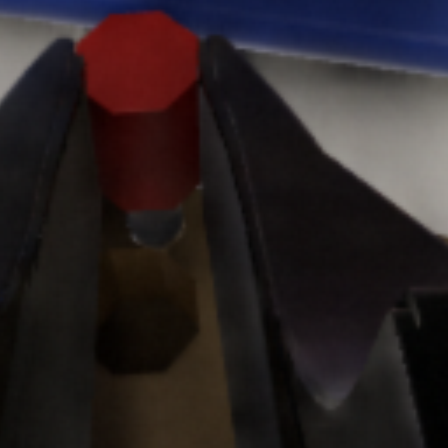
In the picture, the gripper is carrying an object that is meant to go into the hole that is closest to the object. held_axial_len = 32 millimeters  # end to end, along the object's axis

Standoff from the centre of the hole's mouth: 1 mm
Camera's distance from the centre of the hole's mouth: 16.9 cm
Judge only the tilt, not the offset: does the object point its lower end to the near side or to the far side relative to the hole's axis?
Near side
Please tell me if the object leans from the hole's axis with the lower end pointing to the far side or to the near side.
Near side
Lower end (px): (158, 242)
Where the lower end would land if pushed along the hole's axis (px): (158, 244)
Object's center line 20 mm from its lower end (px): (145, 132)
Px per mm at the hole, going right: 9.4
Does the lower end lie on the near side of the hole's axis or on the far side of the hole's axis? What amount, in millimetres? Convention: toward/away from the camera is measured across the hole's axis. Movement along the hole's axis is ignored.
6 mm to the far side
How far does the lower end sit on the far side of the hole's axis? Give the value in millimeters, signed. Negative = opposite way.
6
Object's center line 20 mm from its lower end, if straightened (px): (147, 175)
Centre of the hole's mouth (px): (136, 309)
